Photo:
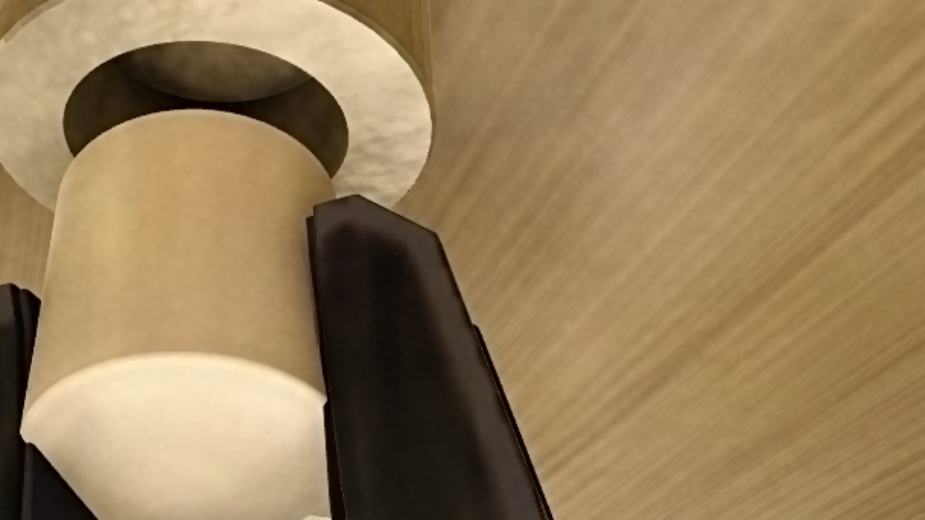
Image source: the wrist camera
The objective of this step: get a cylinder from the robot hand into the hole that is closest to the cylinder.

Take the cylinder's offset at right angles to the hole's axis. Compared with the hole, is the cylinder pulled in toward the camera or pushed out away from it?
Pushed out
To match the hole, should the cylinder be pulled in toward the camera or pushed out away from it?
Pulled in
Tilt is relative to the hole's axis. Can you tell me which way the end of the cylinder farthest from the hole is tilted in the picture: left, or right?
Right
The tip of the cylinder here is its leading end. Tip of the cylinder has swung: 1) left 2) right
1
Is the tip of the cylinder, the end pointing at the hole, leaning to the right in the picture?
No
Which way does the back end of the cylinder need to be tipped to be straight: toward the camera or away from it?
The back end needs to be tipped away from the camera.
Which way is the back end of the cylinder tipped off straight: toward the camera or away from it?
The back end is tipped toward the camera.
